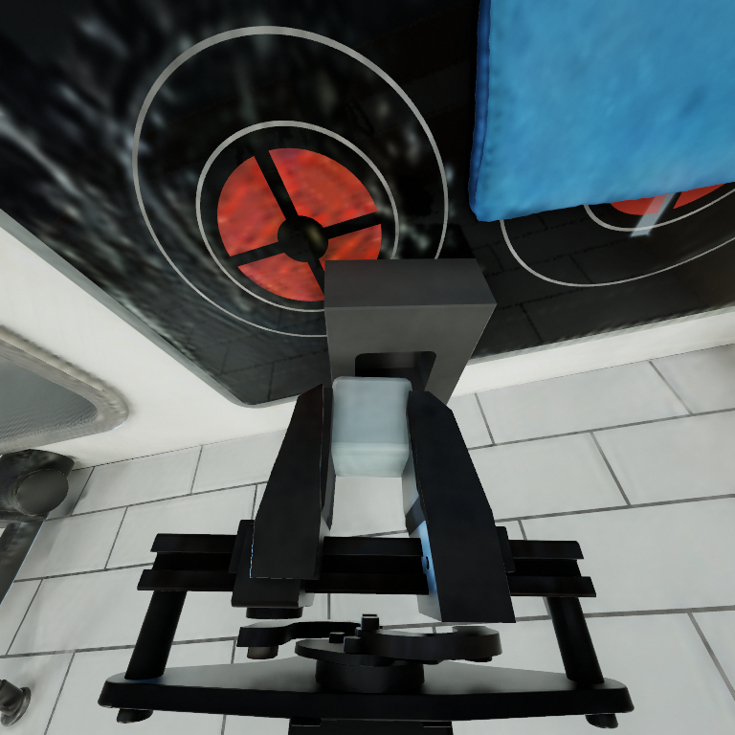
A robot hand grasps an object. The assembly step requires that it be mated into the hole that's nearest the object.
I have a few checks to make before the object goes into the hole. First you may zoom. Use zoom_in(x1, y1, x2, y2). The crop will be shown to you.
zoom_in(230, 260, 480, 510)
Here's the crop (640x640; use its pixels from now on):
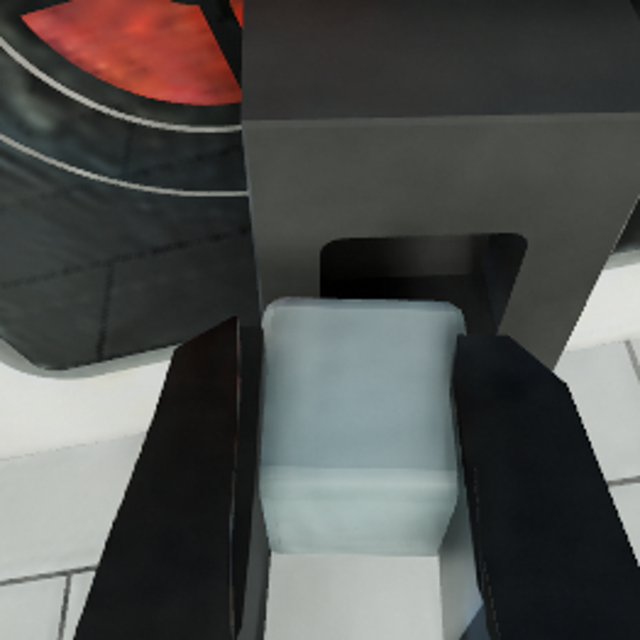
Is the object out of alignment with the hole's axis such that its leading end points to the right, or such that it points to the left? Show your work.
Leading end at (360, 343)
20 mm back along its center line: (360, 490)
If it were straight, that would be at (374, 489)
The difference has a component of 13.8 px to the left
At about 8.42 px/mm, that's 13.8 / 8.42 = 1.6 mm
Its rear end leans asin(1.6 / 20) = 5° that way, so its leading end points to the right
Answer: Right
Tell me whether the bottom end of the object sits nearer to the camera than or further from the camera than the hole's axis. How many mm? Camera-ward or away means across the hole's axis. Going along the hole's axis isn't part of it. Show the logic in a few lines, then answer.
Leading end at (360, 343), hole at (416, 297)
Gap along the axis ≈ 13.6 mm
Pushed straight in, it lands at (353, 262)
Its miss has a component of 41.7 px nearer to the camera
Scale that way ≈ 3.9 px/mm
Offset = 41.7 / 3.9 = 10.7 mm
Answer: 10.7 mm nearer
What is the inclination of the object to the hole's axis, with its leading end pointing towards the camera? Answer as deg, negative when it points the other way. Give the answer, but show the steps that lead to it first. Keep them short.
Leading end at (360, 343)
20 mm back along its center line: (360, 490)
If it were straight, that would be at (374, 489)
The difference has a component of 0.0 px nearer to the camera
At about 3.14 px/mm, that's 0.0 / 3.14 = 0.0 mm
Its rear end leans asin(0.0 / 20) = 0° that way
Answer: 0
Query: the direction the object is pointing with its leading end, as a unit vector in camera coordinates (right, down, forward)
[0.01, -0.81, 0.58]
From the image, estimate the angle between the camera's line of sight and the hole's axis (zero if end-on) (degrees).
56
